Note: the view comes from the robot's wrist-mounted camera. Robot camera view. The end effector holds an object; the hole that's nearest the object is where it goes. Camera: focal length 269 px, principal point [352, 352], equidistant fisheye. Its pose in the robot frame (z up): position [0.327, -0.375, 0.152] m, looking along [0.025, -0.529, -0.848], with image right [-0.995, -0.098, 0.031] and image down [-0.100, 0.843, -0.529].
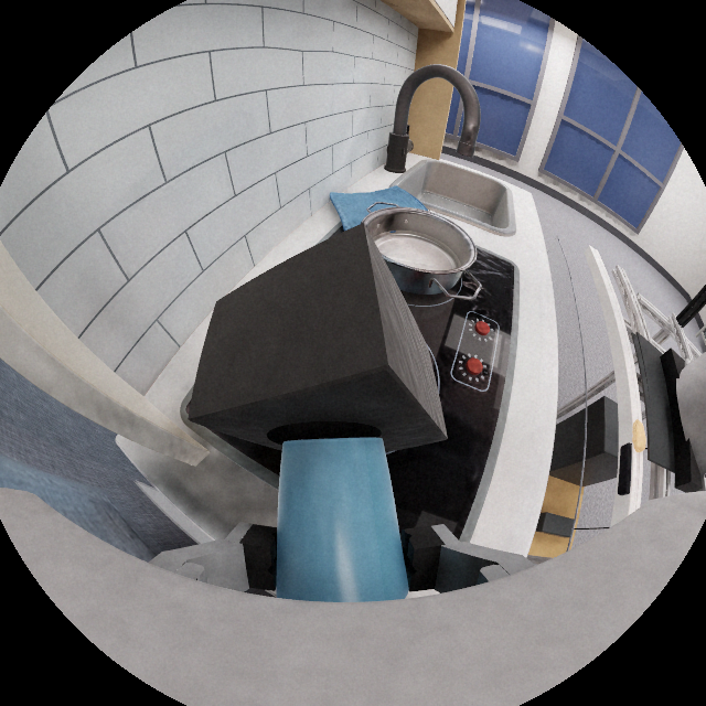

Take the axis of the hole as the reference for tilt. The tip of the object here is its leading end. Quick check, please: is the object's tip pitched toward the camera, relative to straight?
Yes
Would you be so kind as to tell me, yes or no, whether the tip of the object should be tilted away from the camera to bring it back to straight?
Yes
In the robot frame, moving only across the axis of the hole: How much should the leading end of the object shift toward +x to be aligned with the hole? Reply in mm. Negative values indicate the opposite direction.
3.2
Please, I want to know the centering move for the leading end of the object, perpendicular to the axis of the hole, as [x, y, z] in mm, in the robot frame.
[3.2, 0.5, -8.7]
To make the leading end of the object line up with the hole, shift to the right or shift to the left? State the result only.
Left
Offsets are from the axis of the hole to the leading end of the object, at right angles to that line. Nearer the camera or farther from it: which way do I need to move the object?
Farther from it.
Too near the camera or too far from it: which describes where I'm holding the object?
Too near the camera.
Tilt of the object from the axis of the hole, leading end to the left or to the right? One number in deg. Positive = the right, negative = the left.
0
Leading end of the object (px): [332, 441]
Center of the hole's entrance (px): [324, 438]
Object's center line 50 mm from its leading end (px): [342, 585]
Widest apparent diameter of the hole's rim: 114 px
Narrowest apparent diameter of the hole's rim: 28 px
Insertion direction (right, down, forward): [-0.07, -0.85, 0.53]
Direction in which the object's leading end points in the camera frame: [-0.06, -0.93, 0.37]
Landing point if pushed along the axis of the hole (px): [332, 431]
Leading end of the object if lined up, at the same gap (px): [324, 447]
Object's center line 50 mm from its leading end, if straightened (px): [342, 594]
